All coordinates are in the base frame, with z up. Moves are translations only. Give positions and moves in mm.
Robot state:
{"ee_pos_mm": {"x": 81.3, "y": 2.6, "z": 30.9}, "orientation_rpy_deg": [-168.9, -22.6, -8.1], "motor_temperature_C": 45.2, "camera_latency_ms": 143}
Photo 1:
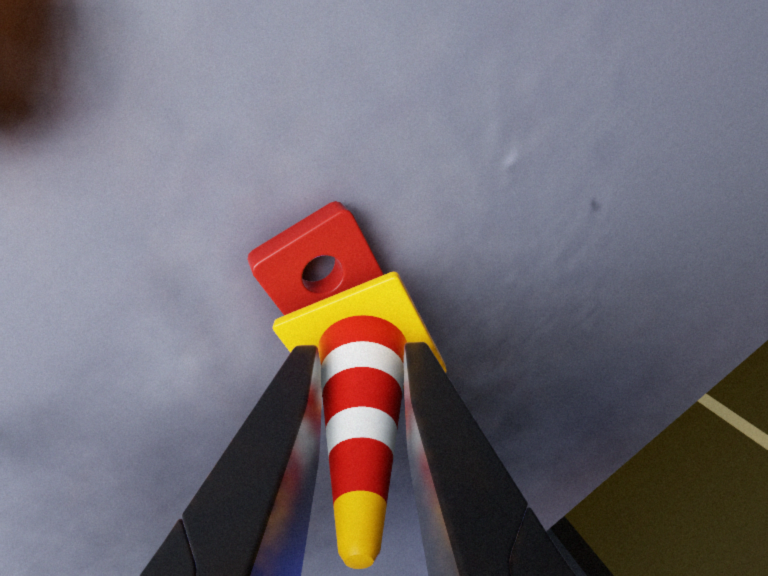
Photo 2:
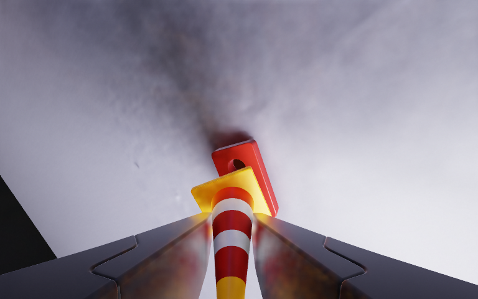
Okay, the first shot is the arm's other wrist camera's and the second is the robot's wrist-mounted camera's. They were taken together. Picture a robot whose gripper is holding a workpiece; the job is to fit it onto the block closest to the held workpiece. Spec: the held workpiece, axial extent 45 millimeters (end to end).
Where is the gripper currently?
{"x": 81.3, "y": 2.6, "z": 30.9}
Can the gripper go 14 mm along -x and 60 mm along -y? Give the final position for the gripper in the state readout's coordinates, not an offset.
{"x": 67.3, "y": -57.4, "z": 30.9}
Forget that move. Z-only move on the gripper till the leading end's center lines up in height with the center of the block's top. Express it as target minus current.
{"x": 0.0, "y": 0.0, "z": -16.0}
